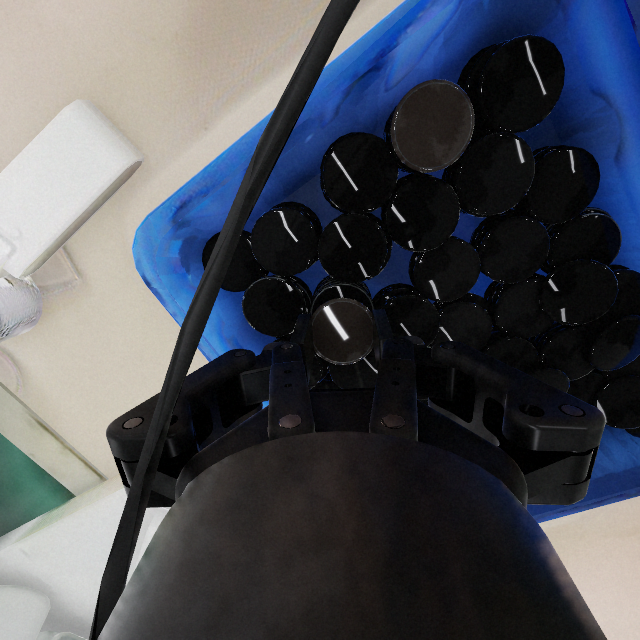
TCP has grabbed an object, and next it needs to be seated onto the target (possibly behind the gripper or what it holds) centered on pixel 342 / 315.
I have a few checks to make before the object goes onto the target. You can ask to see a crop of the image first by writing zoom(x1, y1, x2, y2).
zoom(270, 260, 410, 400)
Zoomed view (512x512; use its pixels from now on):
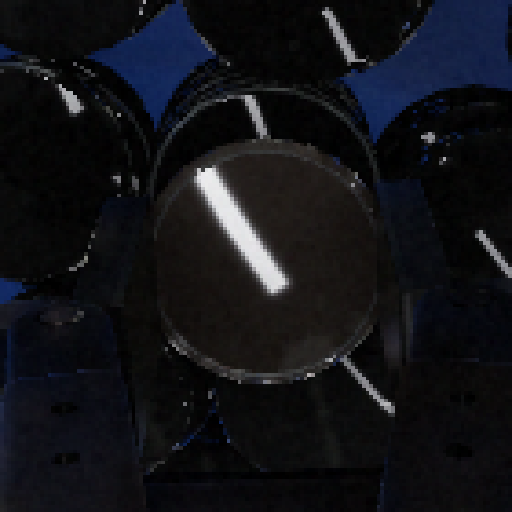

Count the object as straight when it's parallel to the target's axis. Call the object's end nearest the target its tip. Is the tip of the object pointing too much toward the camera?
No

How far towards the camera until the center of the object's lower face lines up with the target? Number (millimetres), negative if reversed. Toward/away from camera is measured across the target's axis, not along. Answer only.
+5.6

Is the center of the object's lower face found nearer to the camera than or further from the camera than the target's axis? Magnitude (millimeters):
5.6 mm further

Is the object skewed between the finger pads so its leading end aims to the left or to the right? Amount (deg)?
Can't tell exactly from this view: probably between 30 degrees left and 6 degrees right. A closer look or another angle would help.
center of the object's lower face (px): (265, 260)
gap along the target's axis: 9.8 mm
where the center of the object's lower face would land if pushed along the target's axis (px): (264, 235)
